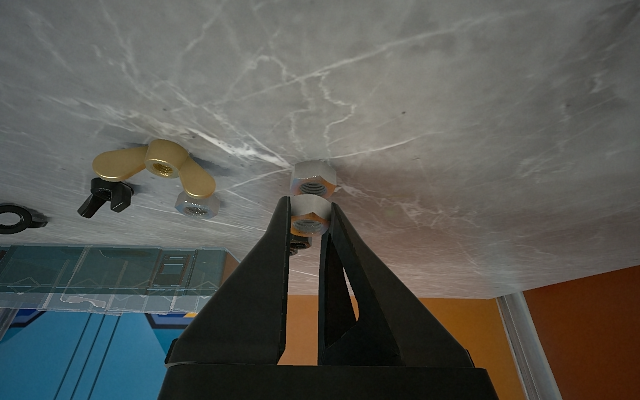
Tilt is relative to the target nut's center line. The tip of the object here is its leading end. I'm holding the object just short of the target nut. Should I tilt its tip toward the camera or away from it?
Toward the camera.
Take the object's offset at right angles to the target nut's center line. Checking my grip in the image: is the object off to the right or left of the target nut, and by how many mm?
Left, 2.0 mm
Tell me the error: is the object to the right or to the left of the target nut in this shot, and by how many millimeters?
To the left, 2.0 millimeters
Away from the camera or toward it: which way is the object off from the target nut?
toward
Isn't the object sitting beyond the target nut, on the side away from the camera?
No
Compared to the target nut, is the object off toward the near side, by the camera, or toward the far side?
Toward the near side, 2.4 mm.
